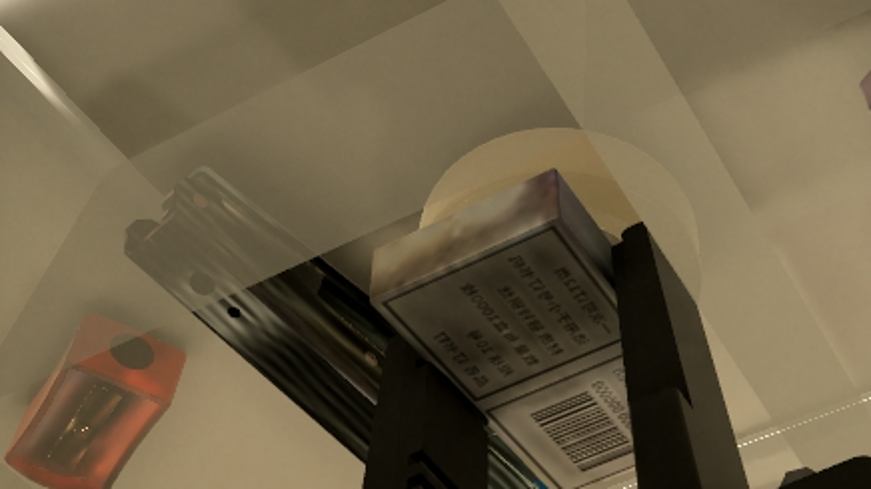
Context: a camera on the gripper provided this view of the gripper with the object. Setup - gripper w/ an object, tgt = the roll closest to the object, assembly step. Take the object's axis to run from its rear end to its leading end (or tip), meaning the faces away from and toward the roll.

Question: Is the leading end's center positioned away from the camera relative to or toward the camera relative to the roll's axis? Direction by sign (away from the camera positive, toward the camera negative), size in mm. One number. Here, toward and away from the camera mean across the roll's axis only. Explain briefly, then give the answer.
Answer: Leading end at (555, 321), roll at (557, 289)
Gap along the axis ≈ 19.0 mm
Pushed straight on, it lands at (557, 240)
Its miss has a component of 48.9 px toward the camera
Scale that way ≈ 4.8 px/mm
Offset = 48.9 / 4.8 = 10.2 mm
=> -10.2

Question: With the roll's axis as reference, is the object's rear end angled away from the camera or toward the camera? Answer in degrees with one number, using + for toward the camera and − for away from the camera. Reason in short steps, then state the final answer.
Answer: Leading end at (555, 321)
10 mm back along its center line: (558, 372)
If it were straight, that would be at (554, 369)
The difference has a component of 3.1 px away from the camera
At about 5.1 px/mm, that's 3.1 / 5.1 = 0.6 mm
Its rear end leans asin(0.6 / 10) = 3° that way, so its leading end points toward the camera
=> -3

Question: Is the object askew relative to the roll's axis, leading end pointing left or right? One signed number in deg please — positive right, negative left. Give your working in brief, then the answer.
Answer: Leading end at (555, 321)
10 mm back along its center line: (558, 372)
If it were straight, that would be at (554, 369)
The difference has a component of 4.4 px right
At about 7.11 px/mm, that's 4.4 / 7.11 = 0.6 mm
Its rear end leans asin(0.6 / 10) = 3° that way, so its leading end points left
=> -3

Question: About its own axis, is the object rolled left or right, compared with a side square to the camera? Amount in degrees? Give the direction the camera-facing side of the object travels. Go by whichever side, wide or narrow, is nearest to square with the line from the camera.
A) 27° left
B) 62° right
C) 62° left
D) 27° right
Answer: A

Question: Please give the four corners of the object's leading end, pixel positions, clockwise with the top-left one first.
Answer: (372, 249), (555, 165), (716, 385), (556, 449)

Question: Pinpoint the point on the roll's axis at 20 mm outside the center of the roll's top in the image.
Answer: (555, 376)

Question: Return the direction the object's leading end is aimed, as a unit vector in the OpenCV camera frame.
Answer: [-0.09, -0.68, 0.73]

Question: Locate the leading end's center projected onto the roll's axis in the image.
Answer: (555, 371)

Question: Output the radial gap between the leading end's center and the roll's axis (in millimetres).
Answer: 10.2
